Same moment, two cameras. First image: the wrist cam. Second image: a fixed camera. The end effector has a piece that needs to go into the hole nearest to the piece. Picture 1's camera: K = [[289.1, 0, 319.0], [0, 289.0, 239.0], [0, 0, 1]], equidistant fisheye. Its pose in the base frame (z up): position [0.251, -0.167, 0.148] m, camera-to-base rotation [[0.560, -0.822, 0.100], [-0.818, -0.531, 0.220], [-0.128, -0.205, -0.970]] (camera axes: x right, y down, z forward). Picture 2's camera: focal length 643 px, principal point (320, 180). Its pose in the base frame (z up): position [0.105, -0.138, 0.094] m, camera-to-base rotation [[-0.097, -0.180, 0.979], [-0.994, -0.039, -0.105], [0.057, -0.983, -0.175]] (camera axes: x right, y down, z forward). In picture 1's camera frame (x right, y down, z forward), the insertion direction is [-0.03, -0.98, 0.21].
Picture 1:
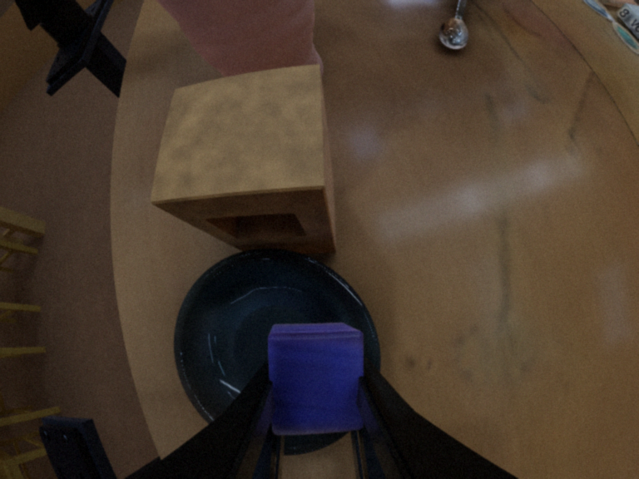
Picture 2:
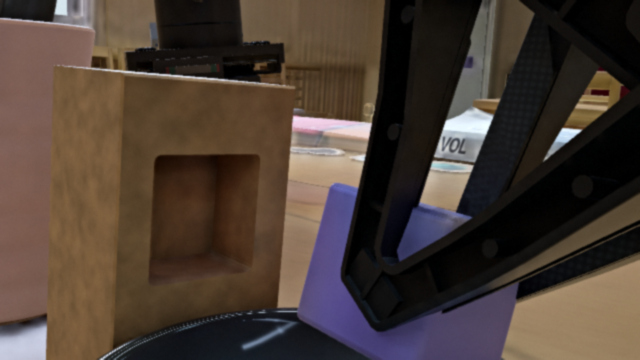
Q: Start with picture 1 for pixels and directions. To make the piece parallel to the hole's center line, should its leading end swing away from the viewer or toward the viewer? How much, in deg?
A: Away, 1 degree
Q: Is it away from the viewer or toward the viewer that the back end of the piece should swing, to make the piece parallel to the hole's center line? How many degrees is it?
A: Toward, 1 degree
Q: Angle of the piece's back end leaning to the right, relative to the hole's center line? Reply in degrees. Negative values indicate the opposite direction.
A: 0
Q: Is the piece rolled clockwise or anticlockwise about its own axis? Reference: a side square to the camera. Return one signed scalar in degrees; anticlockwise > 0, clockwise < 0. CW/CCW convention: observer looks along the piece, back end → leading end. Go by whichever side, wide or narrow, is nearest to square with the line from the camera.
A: -5
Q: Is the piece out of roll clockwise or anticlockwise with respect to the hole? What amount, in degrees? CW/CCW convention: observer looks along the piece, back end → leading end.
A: Clockwise, 12 degrees
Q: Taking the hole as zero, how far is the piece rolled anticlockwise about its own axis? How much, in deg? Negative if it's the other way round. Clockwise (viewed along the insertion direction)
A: -12
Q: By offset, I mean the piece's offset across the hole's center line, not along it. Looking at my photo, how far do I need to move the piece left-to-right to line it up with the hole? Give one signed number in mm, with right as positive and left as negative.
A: -16.6 mm
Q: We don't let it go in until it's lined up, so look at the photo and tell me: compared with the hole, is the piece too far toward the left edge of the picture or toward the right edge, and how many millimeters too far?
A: Toward the right edge, 16.6 mm
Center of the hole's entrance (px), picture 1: (260, 228)
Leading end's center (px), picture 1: (312, 327)
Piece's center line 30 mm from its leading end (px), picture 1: (314, 412)
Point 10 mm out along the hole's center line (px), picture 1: (260, 257)
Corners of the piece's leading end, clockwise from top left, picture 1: (272, 323), (344, 321), (364, 330), (267, 334)
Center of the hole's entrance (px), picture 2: (207, 217)
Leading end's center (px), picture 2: (356, 255)
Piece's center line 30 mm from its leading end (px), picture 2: (472, 301)
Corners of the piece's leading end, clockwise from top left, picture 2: (328, 180), (412, 199), (380, 320), (292, 317)
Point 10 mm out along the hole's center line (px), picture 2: (231, 227)
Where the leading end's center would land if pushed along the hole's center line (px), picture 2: (263, 221)
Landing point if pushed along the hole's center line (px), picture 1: (309, 227)
